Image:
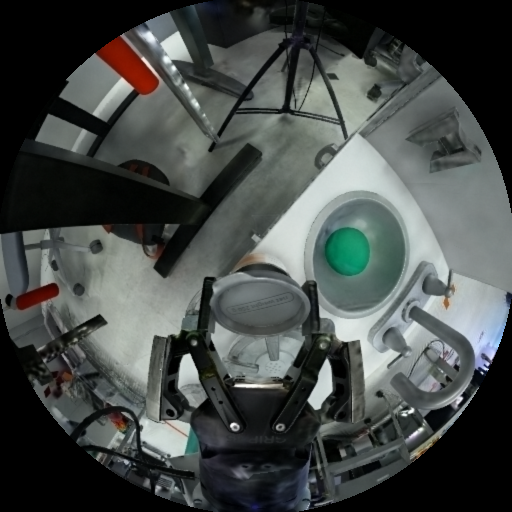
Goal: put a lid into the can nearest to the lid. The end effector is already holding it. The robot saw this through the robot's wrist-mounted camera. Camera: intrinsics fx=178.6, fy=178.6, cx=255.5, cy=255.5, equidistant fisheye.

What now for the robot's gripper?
Tilt the lid's rear end 28 degrees towards the camera, pivoting on its leading end. Move the lid 0.5 mm left and 8.4 mm away from the camera. Then push it straight in.
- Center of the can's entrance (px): (259, 299)
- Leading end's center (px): (259, 303)
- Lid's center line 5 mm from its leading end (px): (259, 309)
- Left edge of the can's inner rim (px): (222, 298)
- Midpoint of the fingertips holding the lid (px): (259, 276)
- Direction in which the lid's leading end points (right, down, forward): [0.03, -0.59, 0.80]
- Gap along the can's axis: 26.4 mm
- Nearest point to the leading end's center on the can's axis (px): (258, 314)
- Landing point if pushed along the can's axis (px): (260, 290)
